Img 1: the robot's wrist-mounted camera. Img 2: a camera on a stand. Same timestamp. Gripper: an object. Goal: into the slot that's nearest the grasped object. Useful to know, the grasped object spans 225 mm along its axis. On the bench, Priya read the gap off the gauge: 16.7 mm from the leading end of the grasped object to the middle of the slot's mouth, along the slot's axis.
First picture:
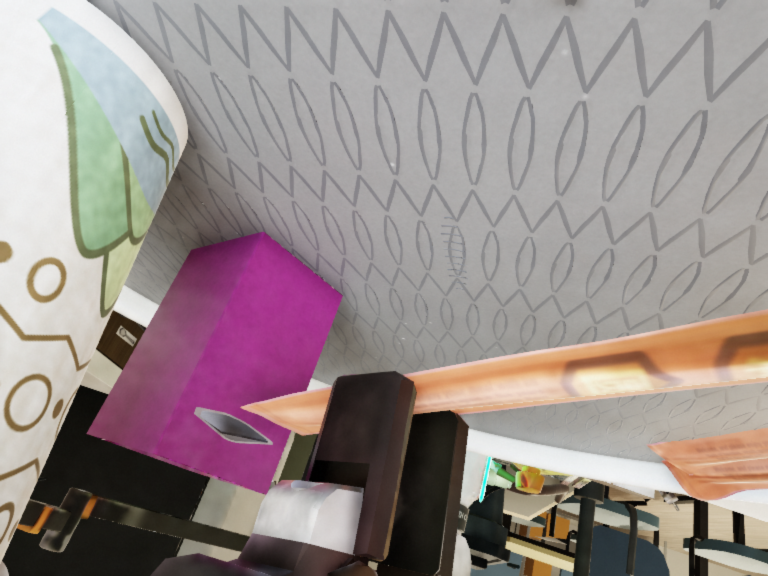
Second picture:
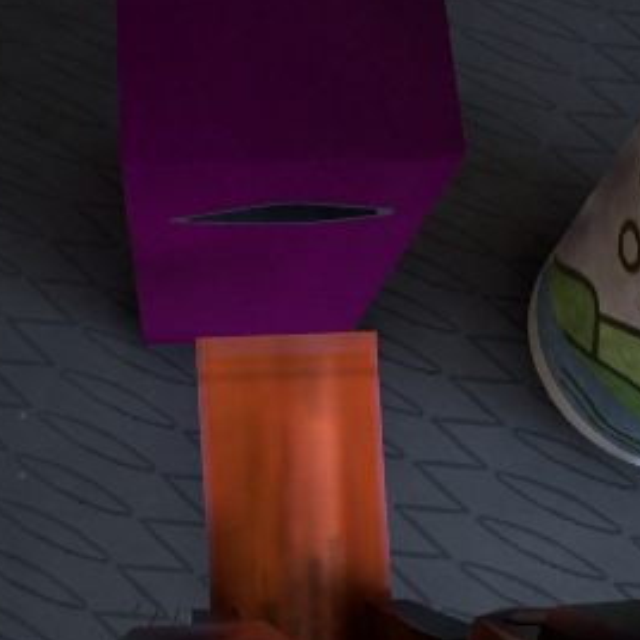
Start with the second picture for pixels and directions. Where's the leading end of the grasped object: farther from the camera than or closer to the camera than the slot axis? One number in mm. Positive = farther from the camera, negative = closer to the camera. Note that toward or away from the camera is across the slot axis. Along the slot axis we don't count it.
4.6

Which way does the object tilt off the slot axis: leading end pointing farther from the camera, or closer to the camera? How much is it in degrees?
11° closer

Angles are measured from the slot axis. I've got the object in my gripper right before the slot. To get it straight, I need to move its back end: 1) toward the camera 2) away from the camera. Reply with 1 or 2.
1
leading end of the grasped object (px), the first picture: x=272, y=421
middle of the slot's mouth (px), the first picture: x=235, y=430
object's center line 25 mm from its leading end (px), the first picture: x=332, y=412
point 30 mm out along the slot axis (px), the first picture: x=294, y=441
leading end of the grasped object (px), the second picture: x=285, y=334
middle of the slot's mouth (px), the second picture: x=281, y=214
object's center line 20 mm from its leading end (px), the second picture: x=293, y=473
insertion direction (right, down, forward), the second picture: [-0.05, -0.97, 0.26]
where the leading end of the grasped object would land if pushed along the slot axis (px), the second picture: x=277, y=227
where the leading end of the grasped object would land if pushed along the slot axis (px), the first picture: x=241, y=416

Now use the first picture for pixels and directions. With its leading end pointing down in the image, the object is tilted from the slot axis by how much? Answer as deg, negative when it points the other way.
11

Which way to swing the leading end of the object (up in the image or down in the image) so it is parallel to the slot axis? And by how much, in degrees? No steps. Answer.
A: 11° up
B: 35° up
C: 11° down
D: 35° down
A
